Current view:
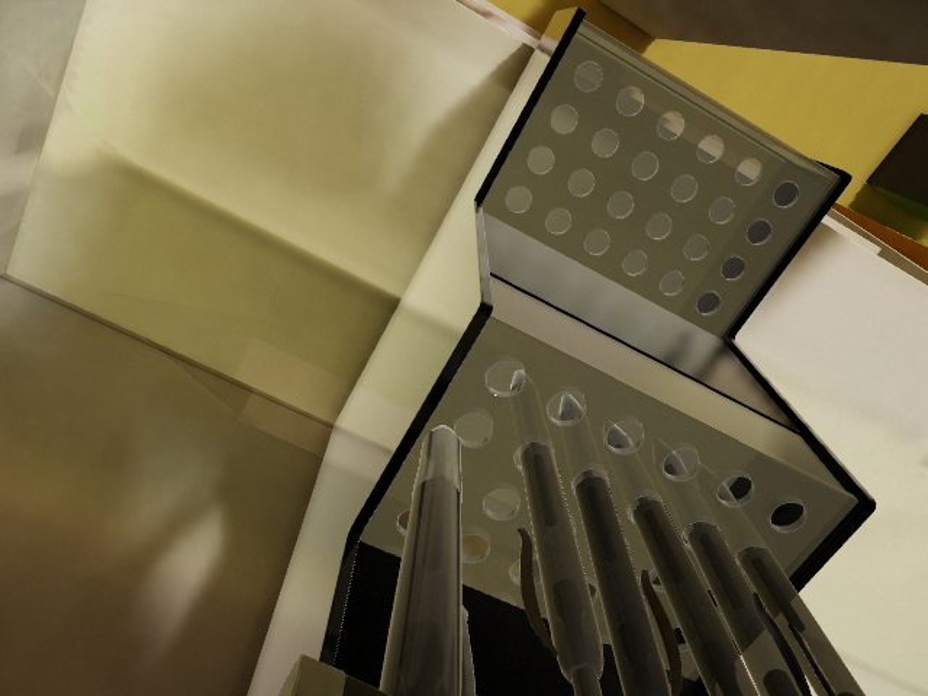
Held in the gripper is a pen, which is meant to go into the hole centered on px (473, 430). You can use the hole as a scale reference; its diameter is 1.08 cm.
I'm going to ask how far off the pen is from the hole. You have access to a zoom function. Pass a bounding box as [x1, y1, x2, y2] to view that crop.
[360, 330, 540, 510]
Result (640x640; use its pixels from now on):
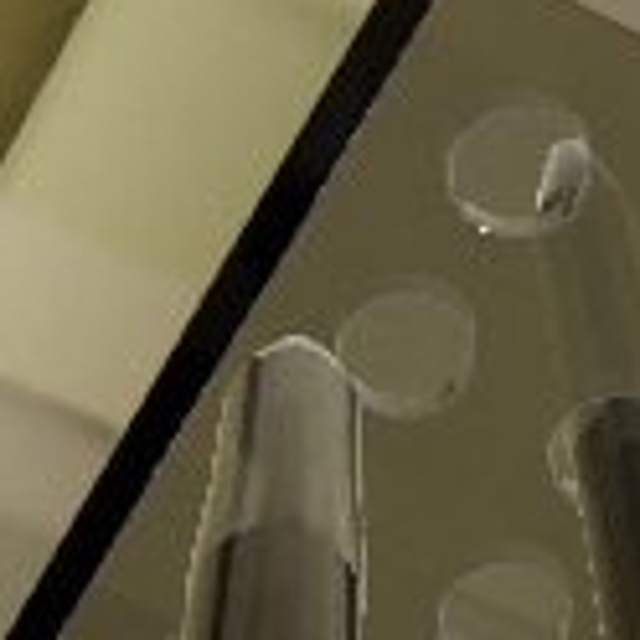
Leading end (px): (296,354)
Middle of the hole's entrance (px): (405,355)
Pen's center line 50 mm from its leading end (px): (277,577)
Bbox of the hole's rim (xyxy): [341, 299, 471, 411]
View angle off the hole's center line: 31°
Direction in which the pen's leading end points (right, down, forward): [0.00, -0.17, 0.99]
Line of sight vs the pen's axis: 16°
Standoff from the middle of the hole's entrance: 4 mm
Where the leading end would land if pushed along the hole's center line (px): (298,329)
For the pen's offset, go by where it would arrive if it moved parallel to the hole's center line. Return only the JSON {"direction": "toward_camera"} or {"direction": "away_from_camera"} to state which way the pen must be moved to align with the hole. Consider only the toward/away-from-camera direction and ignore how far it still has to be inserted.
{"direction": "away_from_camera"}
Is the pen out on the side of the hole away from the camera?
No
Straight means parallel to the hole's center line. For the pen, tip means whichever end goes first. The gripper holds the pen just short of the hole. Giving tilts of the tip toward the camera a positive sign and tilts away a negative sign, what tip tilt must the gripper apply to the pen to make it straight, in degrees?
+15°
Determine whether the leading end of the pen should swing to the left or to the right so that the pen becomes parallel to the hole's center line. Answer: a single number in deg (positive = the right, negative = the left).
0
